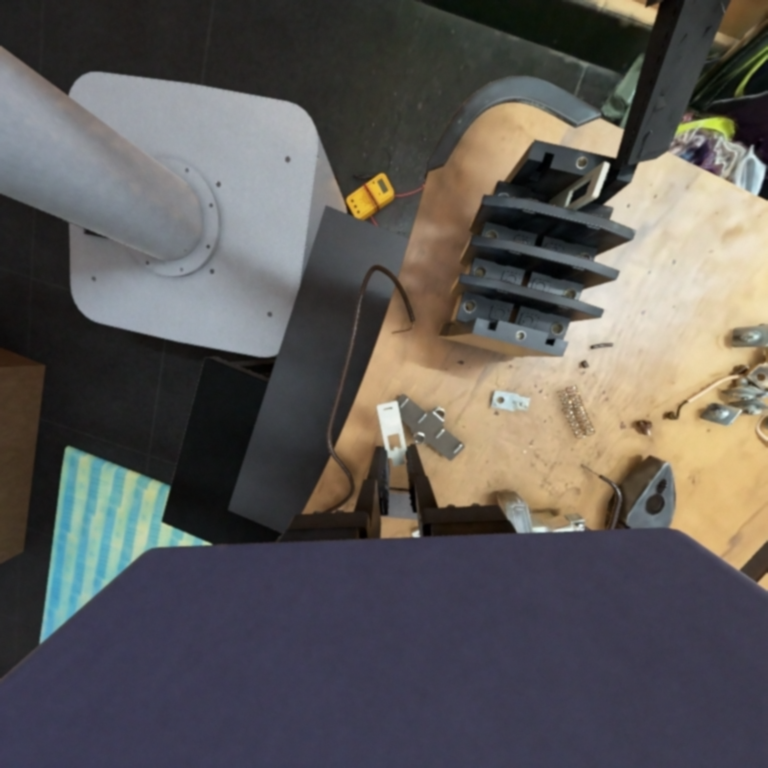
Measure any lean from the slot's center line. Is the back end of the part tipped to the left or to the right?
left
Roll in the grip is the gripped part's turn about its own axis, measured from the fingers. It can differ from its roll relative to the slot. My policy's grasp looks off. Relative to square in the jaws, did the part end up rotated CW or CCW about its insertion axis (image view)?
CCW
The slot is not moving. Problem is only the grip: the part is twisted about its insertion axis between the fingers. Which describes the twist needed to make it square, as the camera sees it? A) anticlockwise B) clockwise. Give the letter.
B
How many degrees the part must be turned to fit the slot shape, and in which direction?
11° clockwise
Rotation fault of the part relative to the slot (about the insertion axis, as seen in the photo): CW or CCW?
CCW
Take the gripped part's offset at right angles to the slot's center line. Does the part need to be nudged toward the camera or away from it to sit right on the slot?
Toward it
